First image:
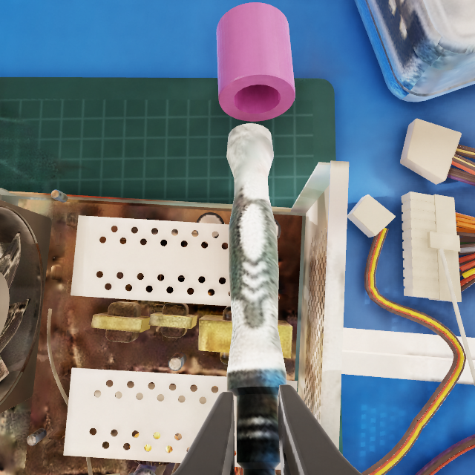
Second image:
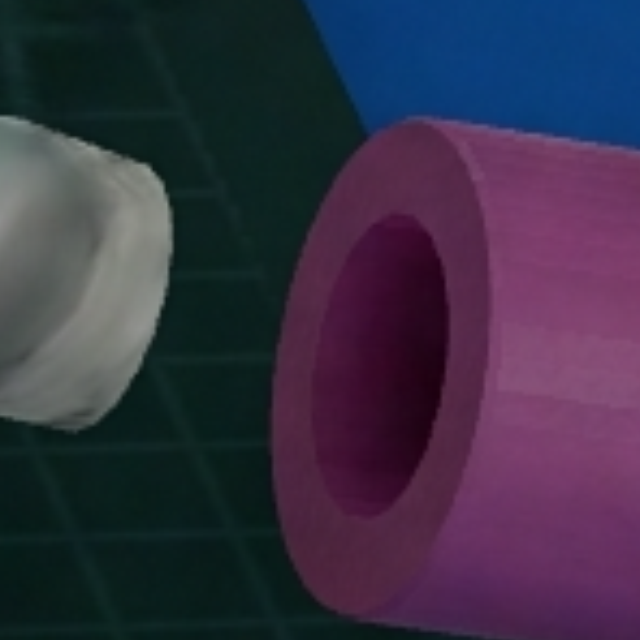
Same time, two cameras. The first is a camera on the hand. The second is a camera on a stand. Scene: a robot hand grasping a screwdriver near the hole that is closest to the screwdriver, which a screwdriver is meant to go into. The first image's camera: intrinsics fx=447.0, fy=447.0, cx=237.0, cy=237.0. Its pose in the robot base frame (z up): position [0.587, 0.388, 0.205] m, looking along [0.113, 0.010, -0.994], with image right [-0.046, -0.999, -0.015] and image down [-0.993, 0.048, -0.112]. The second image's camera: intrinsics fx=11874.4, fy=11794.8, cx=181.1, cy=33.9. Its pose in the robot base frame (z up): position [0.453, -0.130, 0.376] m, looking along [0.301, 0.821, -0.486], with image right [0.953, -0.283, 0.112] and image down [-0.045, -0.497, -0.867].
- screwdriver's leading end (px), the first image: [249, 136]
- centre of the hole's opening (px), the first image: [257, 99]
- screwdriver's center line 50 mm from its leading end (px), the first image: [252, 270]
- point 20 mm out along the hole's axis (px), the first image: [260, 149]
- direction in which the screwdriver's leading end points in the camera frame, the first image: [-0.01, -0.90, 0.44]
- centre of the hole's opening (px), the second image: [379, 367]
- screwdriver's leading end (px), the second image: [112, 300]
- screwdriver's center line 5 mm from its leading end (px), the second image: [30, 276]
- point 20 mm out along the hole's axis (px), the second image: [39, 317]
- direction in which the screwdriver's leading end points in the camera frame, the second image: [0.87, 0.26, 0.42]
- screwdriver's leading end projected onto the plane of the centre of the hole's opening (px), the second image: [359, 337]
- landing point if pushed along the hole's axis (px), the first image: [247, 100]

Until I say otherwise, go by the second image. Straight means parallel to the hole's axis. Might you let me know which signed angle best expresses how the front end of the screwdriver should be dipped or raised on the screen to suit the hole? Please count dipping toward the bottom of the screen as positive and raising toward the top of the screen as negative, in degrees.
-7°

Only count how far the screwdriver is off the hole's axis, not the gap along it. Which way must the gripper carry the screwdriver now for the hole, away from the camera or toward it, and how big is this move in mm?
Toward the camera, 3.0 mm.

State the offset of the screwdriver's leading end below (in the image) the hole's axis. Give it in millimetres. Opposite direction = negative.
-1.4

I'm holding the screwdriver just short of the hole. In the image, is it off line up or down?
up

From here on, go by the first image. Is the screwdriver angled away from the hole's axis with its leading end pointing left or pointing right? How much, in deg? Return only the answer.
right, 1°

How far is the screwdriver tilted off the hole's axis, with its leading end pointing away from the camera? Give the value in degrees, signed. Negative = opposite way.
7
